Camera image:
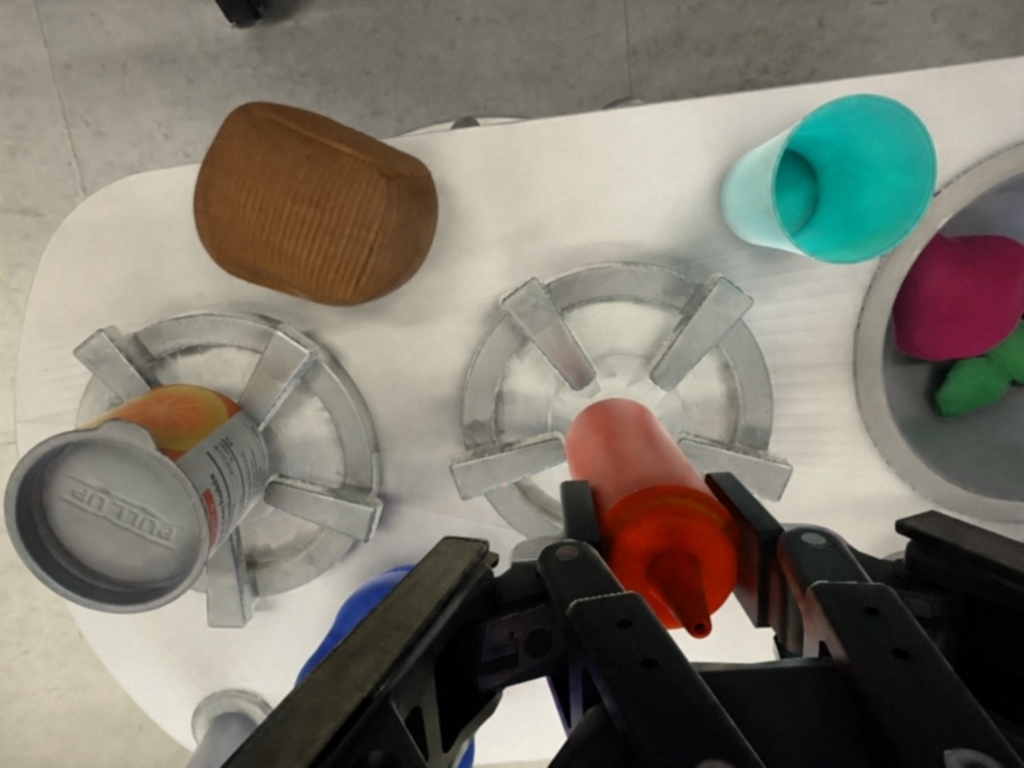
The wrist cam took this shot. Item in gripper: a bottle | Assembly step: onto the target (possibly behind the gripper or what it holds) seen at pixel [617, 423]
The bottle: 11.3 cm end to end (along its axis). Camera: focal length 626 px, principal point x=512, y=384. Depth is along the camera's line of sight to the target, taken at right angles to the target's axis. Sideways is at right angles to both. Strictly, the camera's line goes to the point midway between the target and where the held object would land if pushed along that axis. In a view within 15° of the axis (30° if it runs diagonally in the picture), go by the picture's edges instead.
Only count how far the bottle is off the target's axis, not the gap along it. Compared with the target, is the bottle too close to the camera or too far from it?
Too close

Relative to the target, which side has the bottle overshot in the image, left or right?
Left

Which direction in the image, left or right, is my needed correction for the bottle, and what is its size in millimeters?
Right, 4 mm

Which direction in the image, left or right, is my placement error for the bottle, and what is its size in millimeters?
Left, 4 mm
